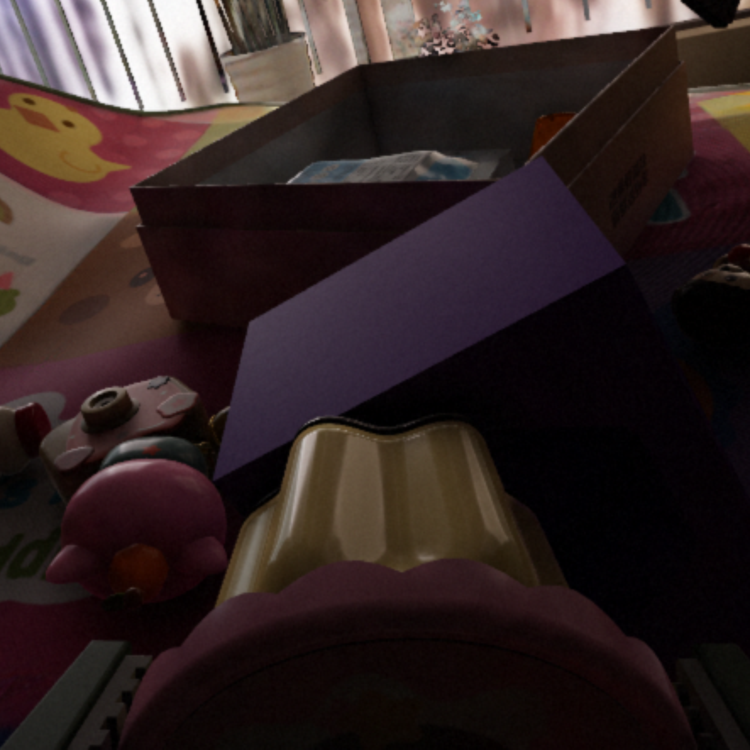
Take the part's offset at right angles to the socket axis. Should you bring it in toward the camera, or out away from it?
Out away from it

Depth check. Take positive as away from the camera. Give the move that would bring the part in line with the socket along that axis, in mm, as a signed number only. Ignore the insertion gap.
+13.1

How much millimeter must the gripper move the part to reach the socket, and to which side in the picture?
19.4 mm to the right

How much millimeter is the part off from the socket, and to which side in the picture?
19.4 mm to the left

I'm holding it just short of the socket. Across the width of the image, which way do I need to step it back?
To the right.
